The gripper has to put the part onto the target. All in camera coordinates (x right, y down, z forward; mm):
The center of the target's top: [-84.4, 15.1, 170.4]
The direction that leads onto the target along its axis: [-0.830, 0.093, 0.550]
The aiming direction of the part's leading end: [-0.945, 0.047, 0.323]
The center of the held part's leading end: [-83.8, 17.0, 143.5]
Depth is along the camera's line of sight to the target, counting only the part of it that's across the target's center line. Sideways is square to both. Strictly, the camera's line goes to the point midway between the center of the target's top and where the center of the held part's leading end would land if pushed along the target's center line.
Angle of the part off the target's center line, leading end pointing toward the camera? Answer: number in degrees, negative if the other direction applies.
15
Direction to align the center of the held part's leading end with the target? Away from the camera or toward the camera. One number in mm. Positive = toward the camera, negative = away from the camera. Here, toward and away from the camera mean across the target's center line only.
-22
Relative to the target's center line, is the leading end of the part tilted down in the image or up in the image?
Up
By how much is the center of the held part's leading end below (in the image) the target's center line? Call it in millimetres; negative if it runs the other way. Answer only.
4
